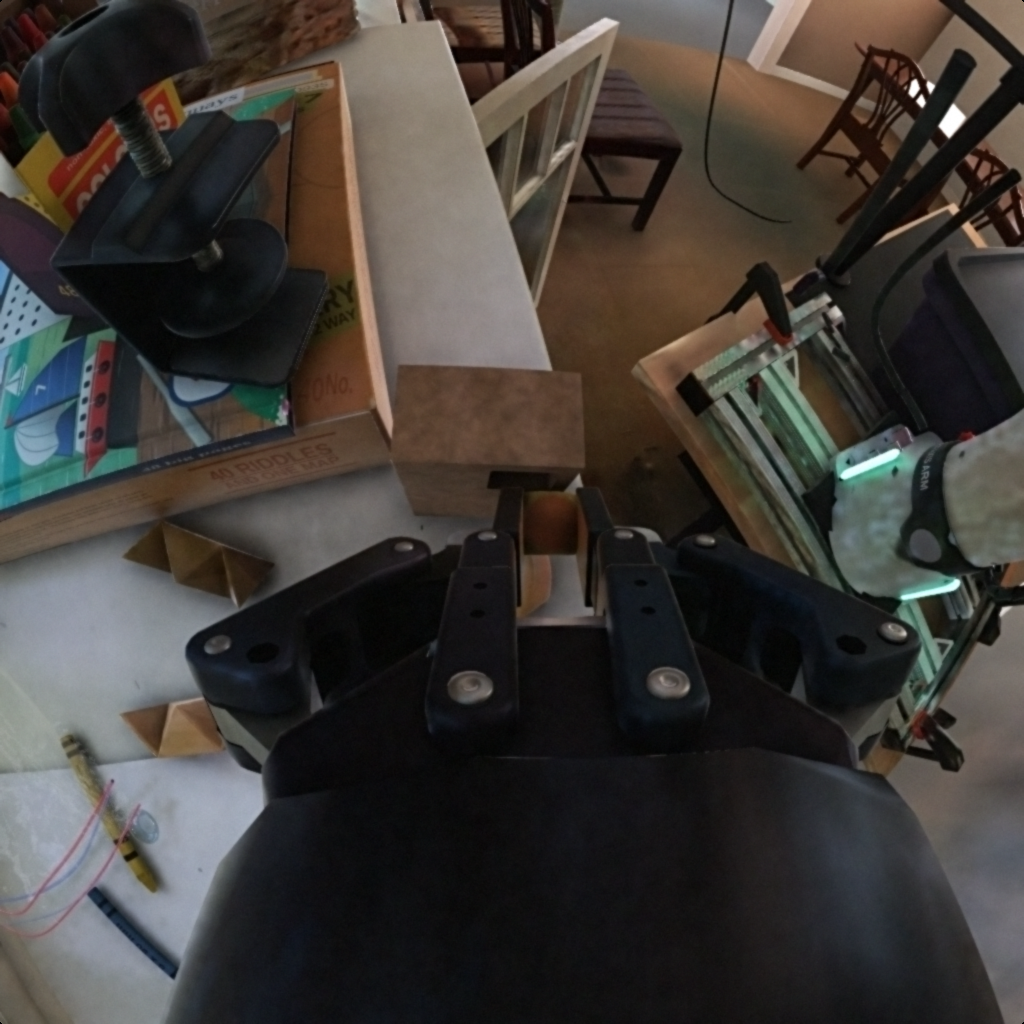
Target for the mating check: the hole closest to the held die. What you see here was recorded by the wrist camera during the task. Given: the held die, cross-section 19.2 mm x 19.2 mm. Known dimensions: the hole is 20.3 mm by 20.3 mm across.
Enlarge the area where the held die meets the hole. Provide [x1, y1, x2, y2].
[460, 410, 640, 590]
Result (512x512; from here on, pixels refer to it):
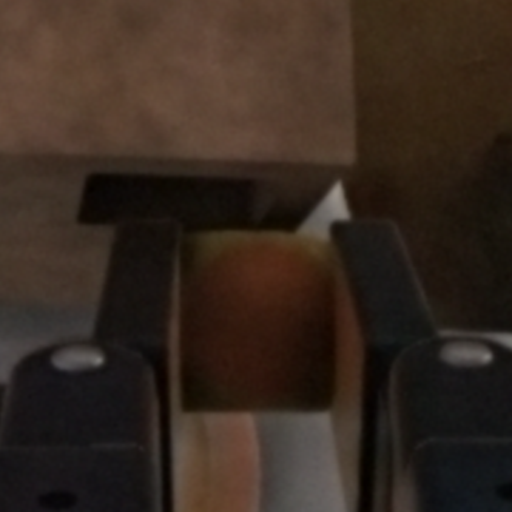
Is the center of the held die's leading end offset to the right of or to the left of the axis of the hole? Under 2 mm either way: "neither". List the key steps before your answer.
Leading end at (245,240), hole at (177,203)
Gap along the axis ≈ 1.7 mm
Pushed straight in, it lands at (245,225)
Its miss has a component of 67.8 px right
Scale that way ≈ 9.2 px/mm
Offset = 67.8 / 9.2 = 7.4 mm
So: Right
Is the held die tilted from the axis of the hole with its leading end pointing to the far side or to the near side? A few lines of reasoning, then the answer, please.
Leading end at (245,240)
10 mm back along its center line: (245,329)
If it were straight, that would be at (246,328)
The difference has a component of 2.0 px to the far side
At about 1.61 px/mm, that's 2.0 / 1.61 = 1.2 mm
Its rear end leans asin(1.2 / 10) = 7° that way, so its leading end points to the near side
So: Near side
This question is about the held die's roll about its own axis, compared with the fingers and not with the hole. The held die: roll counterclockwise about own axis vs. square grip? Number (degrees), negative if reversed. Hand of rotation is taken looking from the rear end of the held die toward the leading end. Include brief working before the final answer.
Across its leading end, its midline runs from (160,238) to (328,242)
Square in the fingers, that would run from (159,239) to (331,240)
So it's rolled about 10° clockwise
So: -10
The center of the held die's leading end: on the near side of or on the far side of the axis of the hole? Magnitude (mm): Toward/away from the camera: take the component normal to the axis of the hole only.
Far side, 9.8 mm
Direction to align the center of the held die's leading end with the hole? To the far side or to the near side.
Near side
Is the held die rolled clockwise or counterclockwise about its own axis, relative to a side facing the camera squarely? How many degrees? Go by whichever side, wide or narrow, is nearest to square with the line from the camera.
Clockwise, 11°
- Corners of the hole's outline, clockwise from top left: (87,172), (291,180), (254,229), (75,224)
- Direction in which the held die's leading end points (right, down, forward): [0.01, -1.00, 0.08]
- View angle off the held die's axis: 83°
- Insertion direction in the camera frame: [0.00, -0.98, 0.20]
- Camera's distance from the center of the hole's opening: 14.9 cm
